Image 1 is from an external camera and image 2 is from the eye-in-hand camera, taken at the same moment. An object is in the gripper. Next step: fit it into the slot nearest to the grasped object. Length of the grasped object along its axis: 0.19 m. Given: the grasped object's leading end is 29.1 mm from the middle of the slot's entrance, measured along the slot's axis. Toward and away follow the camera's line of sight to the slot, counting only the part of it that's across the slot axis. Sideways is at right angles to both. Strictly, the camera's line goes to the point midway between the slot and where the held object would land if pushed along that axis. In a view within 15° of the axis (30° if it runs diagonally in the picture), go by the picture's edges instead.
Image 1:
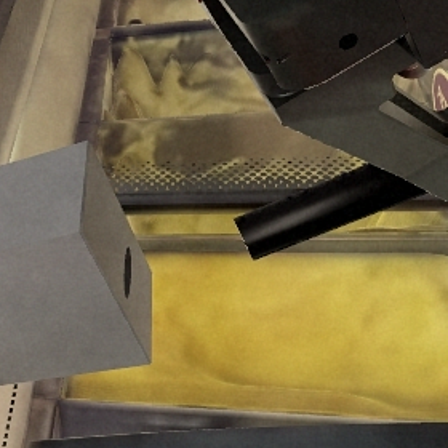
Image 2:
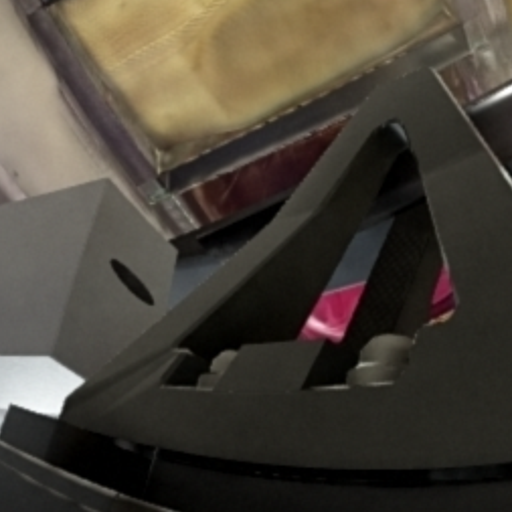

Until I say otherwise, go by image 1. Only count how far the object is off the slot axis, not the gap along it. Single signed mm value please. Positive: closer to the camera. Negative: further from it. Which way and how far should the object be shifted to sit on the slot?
2.5
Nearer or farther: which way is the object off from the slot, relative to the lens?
Farther
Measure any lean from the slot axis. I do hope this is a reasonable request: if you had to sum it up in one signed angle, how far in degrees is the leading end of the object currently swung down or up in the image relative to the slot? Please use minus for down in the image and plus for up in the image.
-11°
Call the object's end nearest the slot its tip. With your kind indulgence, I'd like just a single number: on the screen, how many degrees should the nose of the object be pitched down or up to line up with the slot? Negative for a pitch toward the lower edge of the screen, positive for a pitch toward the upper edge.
+11°
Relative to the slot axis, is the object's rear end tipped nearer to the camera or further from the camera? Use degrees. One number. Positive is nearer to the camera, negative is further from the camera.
-8
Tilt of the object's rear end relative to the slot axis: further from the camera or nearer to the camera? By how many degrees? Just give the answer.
Further, 8°
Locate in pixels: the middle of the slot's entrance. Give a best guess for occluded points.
[127, 272]
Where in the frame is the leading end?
[242, 239]
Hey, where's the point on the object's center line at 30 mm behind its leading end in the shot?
[369, 188]
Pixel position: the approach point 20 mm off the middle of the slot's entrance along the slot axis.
[205, 256]
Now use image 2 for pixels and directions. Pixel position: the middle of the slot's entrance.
[132, 283]
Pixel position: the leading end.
[222, 257]
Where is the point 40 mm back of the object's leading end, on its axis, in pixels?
[370, 194]
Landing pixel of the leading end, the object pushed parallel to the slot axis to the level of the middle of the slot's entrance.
[124, 275]
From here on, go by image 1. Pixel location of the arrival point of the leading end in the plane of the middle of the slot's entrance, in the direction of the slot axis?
[128, 262]
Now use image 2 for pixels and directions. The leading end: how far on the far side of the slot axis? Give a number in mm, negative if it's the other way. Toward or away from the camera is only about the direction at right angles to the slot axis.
-2.6
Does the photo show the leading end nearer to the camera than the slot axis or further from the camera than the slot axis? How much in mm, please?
Nearer, 2.6 mm
